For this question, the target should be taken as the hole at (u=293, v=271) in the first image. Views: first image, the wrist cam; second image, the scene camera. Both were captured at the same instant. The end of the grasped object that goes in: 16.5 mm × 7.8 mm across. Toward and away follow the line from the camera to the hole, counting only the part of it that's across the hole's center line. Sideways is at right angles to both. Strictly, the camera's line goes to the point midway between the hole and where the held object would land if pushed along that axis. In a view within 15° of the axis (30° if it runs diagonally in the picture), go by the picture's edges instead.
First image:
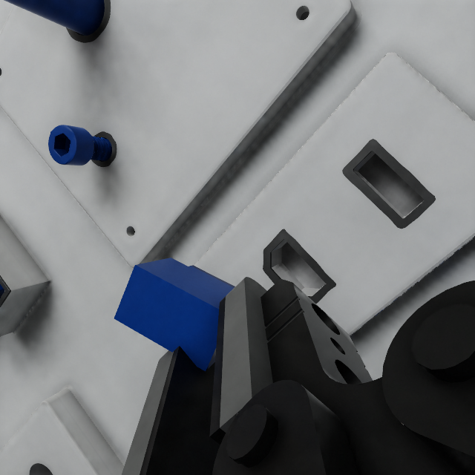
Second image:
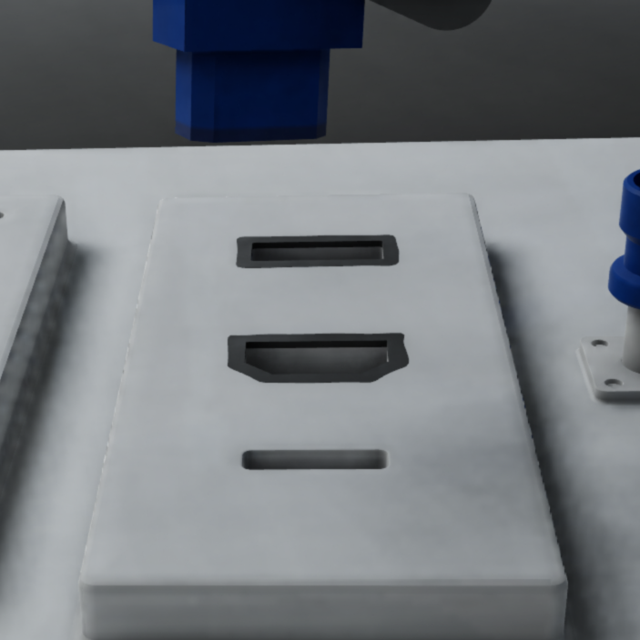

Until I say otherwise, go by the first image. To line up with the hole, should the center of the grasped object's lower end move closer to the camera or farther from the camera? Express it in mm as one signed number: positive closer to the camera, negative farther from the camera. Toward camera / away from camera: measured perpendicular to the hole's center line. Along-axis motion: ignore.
8.9
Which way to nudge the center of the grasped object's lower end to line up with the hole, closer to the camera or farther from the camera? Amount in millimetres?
8.9 mm closer
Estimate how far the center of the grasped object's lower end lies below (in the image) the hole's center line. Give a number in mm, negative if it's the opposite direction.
-5.4
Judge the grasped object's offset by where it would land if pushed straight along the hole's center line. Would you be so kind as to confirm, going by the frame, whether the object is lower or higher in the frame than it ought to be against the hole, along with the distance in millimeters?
Higher, 5.4 mm
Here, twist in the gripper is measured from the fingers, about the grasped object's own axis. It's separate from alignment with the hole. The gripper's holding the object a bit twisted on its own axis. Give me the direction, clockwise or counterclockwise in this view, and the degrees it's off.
Counterclockwise, 22°
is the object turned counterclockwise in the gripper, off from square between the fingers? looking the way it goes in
yes
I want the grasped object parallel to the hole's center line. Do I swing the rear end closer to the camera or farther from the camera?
farther
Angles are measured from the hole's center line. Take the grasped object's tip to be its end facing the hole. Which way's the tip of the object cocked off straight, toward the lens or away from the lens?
Away
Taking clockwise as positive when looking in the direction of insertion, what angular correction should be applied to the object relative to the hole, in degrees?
22°
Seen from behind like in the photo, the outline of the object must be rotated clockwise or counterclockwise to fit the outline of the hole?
clockwise
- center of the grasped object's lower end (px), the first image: [215, 293]
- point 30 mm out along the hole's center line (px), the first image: [256, 295]
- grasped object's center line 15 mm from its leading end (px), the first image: [191, 305]
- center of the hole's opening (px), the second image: [315, 357]
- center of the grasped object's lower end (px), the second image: [253, 135]
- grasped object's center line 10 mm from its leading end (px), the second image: [256, 45]
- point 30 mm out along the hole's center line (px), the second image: [316, 126]
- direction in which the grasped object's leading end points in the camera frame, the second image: [-0.01, 0.92, 0.40]
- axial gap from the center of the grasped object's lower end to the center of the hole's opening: 31.5 mm
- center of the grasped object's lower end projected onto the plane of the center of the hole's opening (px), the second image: [257, 383]
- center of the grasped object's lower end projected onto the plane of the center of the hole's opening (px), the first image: [261, 269]
